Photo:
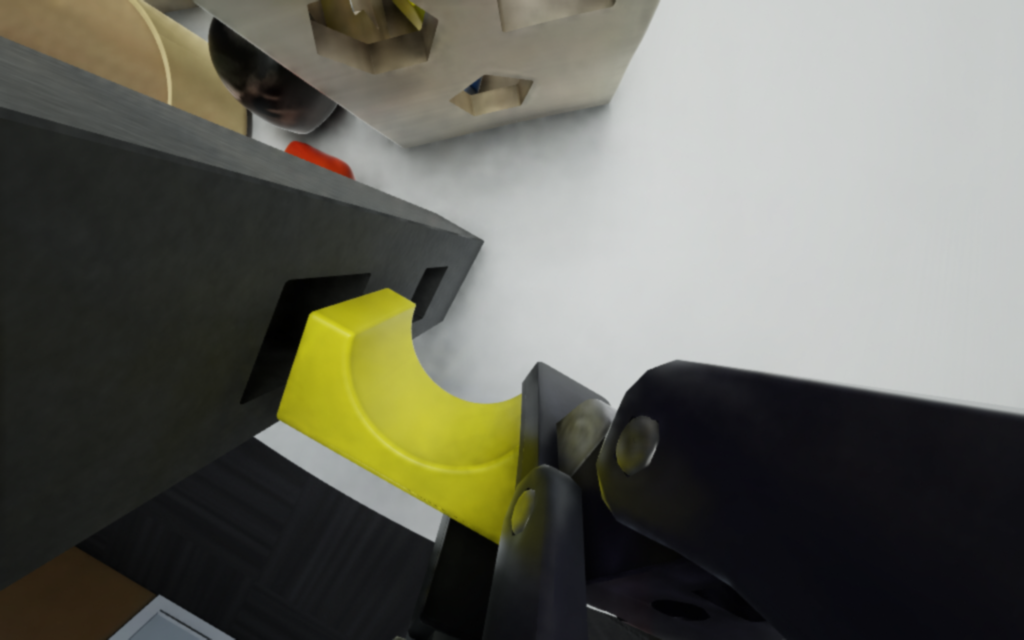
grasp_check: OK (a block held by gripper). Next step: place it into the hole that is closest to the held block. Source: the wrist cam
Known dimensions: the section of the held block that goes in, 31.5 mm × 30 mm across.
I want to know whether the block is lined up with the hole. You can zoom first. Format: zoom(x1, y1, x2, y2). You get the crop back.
zoom(210, 140, 600, 530)
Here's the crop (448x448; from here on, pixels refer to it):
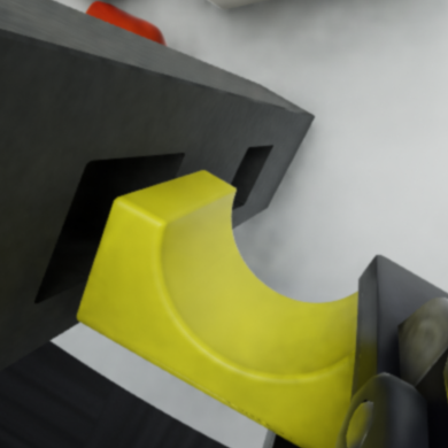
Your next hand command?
Roll the block 5° clockwise, as seen from its back end. Then slide it straight in.
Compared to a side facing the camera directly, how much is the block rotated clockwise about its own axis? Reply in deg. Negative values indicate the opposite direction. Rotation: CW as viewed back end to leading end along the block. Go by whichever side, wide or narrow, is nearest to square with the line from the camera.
-35
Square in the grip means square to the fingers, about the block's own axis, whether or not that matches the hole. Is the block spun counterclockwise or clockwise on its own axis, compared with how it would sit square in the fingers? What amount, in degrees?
1° clockwise
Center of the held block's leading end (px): (145, 235)
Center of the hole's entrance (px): (120, 219)
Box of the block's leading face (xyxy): [69, 166, 205, 323]
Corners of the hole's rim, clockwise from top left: (87, 160), (188, 152), (141, 255), (29, 309)
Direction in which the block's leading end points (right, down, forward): [-0.87, -0.49, 0.01]
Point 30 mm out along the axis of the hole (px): (238, 286)
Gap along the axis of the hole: 6.4 mm
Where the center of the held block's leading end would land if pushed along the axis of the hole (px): (120, 220)
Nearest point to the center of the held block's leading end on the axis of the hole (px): (146, 233)
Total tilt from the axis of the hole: 1°
